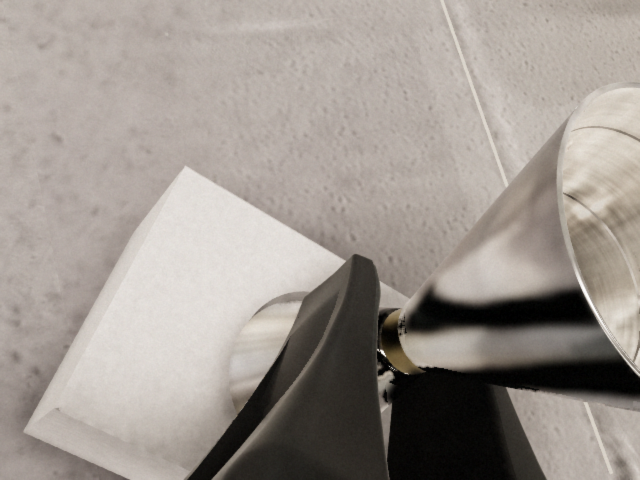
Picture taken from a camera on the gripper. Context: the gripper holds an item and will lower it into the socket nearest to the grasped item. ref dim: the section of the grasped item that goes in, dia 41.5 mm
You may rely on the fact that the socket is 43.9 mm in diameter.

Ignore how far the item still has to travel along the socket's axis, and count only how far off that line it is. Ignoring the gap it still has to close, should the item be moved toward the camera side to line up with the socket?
No

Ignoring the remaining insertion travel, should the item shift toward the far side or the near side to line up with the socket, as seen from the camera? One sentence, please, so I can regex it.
It should shift toward the far side.

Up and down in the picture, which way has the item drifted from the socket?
Down

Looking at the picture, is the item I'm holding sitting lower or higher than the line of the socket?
lower
